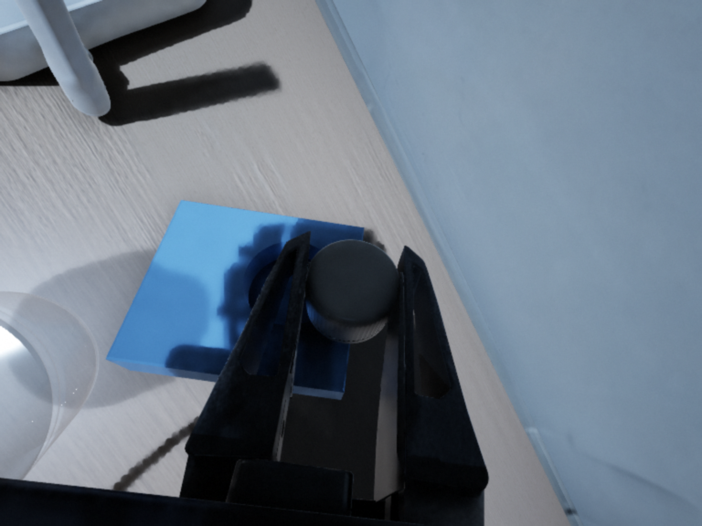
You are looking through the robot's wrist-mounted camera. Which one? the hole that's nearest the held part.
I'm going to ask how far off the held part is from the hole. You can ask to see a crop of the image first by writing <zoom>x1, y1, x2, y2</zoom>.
<zoom>150, 90, 540, 480</zoom>
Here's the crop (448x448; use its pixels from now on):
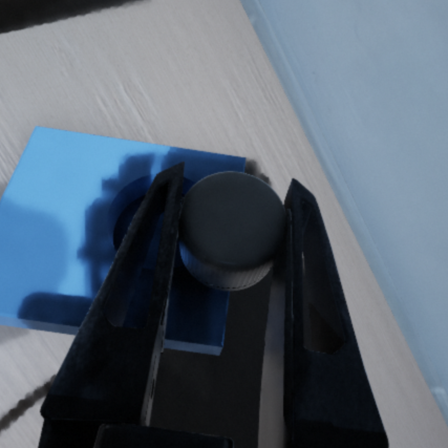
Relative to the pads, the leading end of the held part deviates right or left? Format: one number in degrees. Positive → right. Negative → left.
-0.6
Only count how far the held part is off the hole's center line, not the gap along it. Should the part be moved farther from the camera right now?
Yes
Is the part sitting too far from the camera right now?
No
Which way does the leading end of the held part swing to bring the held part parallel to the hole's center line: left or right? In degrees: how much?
Left, 0.7°
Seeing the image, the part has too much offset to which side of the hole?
The right
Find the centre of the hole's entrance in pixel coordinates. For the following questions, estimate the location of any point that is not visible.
(161, 218)
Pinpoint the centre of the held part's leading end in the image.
(228, 243)
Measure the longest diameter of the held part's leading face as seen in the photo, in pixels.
97 px
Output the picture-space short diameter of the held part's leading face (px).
89 px
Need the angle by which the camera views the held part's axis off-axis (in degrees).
22.5°
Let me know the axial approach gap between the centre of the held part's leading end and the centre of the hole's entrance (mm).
2.2 mm
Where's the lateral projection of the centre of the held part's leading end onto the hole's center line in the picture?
(161, 215)
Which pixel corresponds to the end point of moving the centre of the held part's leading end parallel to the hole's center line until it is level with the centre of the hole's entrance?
(227, 245)
